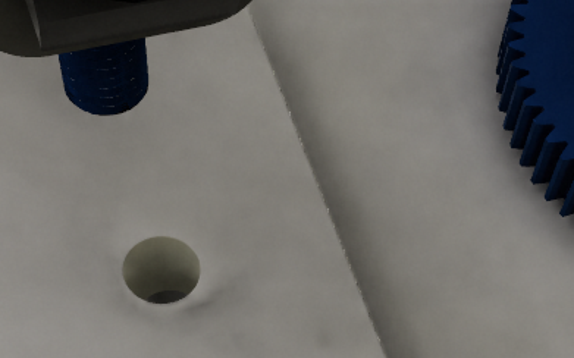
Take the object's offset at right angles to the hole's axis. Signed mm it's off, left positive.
2 mm
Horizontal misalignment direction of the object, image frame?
left
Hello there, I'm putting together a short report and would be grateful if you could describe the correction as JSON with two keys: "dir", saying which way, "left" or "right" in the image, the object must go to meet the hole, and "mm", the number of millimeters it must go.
{"dir": "right", "mm": 2}
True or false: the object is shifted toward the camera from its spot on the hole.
False
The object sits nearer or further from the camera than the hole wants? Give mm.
Further, 2 mm.
